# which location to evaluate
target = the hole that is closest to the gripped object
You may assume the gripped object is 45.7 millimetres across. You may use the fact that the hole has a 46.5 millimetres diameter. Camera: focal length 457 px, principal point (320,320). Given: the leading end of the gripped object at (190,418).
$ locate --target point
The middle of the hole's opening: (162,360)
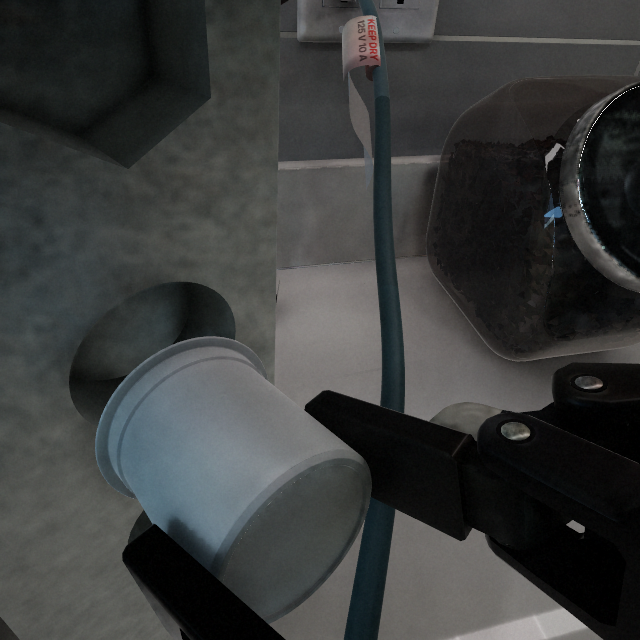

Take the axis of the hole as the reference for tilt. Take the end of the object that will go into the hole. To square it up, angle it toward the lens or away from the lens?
Toward the lens
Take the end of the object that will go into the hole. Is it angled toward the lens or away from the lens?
Away from the lens
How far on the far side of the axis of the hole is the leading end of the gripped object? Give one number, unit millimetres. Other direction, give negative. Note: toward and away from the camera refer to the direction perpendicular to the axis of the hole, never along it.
+5.0
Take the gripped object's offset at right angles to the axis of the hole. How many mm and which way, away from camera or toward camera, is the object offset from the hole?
5.0 mm away from the camera.
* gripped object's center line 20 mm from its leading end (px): (230,463)
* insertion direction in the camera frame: [-0.68, -0.48, 0.56]
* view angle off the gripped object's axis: 42 deg
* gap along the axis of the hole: 17.2 mm
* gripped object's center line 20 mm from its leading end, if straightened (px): (235,470)
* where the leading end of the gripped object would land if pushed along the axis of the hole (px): (158,380)
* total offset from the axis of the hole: 6.6 mm
